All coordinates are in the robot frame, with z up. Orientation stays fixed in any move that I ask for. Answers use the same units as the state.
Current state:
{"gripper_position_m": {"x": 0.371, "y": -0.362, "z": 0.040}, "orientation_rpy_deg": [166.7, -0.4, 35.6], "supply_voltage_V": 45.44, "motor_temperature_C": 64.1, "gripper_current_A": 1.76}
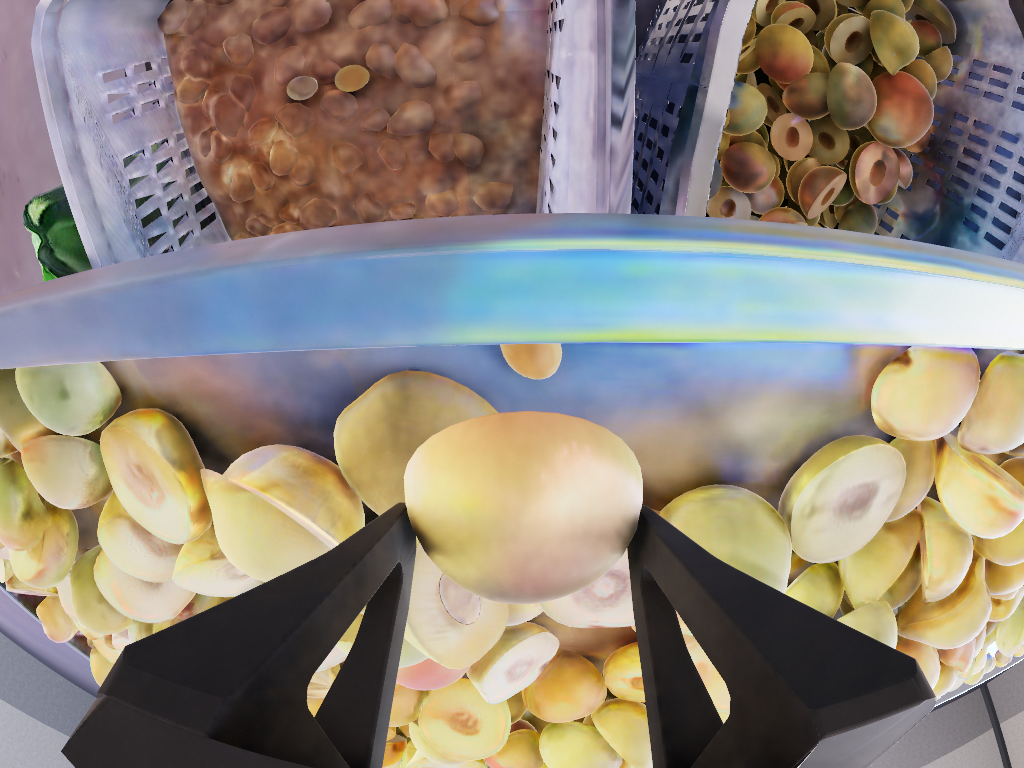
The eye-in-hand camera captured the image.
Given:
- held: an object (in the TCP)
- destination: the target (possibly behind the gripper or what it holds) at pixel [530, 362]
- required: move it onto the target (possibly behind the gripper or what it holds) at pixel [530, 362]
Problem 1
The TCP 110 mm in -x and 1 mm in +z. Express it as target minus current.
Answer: {"x": -0.110, "y": 0.000, "z": 0.001}
